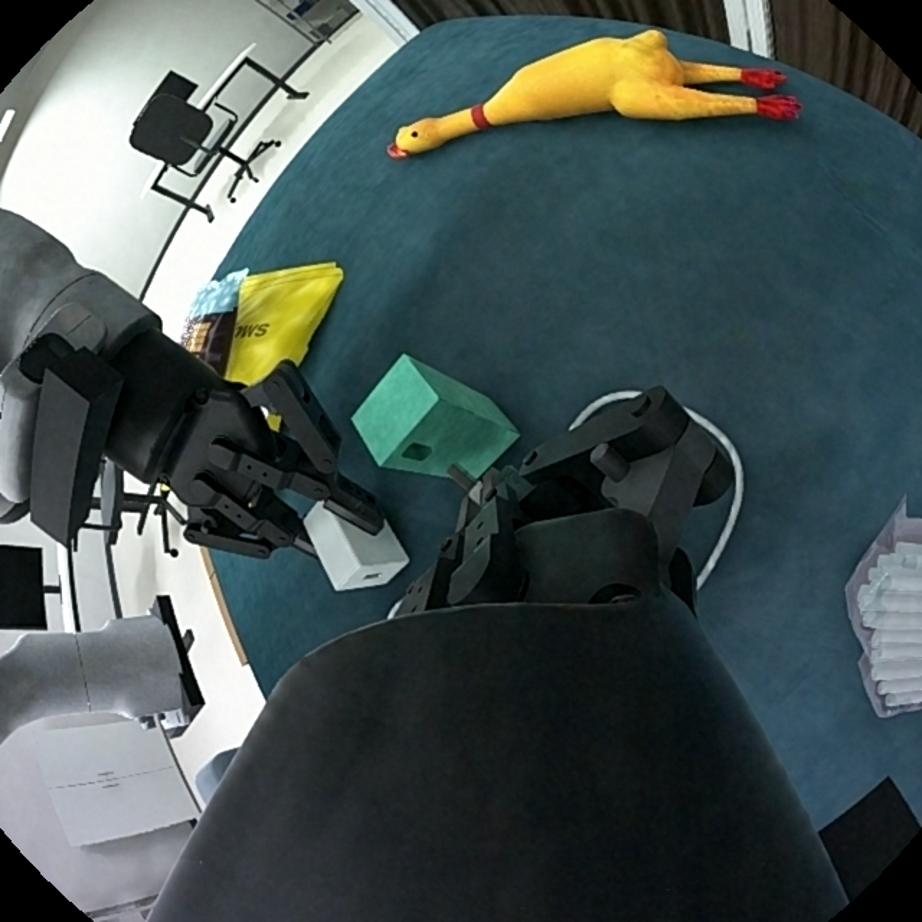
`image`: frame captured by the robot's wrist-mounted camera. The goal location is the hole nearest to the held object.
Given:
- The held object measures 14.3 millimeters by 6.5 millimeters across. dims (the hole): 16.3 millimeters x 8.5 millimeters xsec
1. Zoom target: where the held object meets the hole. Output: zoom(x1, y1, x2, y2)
zoom(370, 390, 520, 540)
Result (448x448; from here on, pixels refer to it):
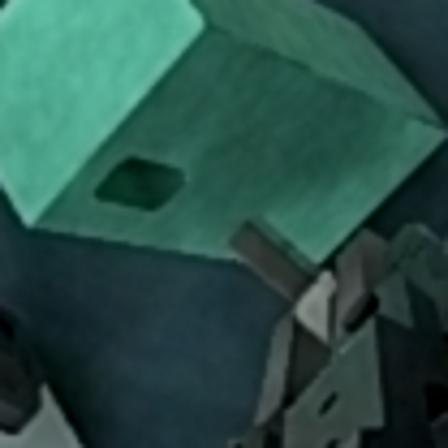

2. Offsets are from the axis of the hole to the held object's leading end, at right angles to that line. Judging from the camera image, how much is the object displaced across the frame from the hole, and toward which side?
8 mm toward the right

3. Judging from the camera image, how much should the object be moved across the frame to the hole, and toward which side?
8 mm toward the left

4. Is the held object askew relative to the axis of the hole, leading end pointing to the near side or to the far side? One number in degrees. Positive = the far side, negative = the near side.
-21.9

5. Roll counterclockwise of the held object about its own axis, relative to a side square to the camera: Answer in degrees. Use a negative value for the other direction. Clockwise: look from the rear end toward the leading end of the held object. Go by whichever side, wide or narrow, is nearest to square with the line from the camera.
8.3

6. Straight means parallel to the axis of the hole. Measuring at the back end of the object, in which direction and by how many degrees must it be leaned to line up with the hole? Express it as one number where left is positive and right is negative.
+13.8°

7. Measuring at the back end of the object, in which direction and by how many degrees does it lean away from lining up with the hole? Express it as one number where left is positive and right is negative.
-13.8°

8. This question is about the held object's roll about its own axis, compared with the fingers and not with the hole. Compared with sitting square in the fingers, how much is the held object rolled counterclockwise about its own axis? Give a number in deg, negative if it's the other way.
-7.8
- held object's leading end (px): [242, 229]
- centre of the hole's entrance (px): [142, 184]
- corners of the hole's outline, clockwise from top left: [125, 154], [195, 172], [158, 212], [86, 198]
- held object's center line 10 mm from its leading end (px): [298, 278]
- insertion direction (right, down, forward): [-0.54, -0.72, 0.44]
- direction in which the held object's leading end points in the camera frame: [-0.76, -0.65, 0.06]
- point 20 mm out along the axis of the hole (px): [216, 292]
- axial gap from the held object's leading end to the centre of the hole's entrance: 15 mm
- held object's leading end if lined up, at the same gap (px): [196, 263]
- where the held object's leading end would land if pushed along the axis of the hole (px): [186, 151]
